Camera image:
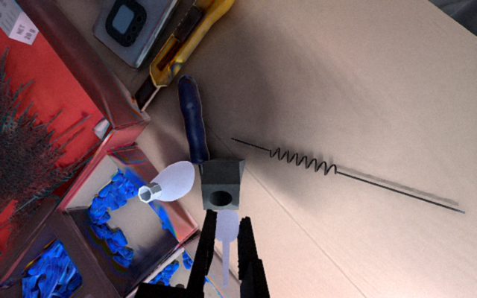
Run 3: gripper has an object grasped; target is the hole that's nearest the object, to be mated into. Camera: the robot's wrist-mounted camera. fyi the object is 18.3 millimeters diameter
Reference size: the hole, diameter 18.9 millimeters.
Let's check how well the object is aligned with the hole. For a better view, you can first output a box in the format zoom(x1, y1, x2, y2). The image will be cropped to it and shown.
zoom(140, 130, 300, 290)
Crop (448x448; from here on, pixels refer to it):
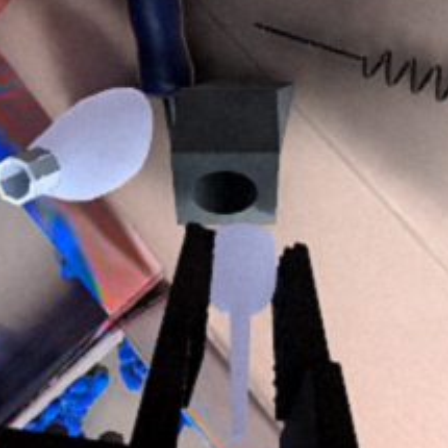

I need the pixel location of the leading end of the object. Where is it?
[241, 245]

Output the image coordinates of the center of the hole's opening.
[224, 193]

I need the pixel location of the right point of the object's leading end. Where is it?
[276, 245]

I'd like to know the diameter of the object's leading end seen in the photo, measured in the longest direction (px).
70

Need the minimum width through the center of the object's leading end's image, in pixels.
44

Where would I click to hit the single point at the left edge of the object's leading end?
[205, 244]

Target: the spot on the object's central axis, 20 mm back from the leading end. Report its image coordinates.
[240, 318]

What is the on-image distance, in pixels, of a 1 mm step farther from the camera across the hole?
2.3

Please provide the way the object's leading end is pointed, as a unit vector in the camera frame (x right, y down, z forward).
[-0.03, -0.58, 0.82]

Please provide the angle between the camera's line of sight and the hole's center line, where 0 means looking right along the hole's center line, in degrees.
50

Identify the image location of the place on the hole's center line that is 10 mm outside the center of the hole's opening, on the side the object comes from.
[223, 222]

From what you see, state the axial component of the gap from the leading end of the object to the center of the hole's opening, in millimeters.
19

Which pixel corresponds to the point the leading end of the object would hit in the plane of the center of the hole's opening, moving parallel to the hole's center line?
[242, 189]

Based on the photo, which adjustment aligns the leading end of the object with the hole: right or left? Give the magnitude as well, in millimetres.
5 mm left

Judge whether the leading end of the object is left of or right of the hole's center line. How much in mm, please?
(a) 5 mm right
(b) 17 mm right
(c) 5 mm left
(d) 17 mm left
a

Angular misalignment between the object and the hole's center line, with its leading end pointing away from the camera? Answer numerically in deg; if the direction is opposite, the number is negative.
+1

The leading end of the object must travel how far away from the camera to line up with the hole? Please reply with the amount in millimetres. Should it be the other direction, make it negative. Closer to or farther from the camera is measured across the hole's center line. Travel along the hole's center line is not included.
+2
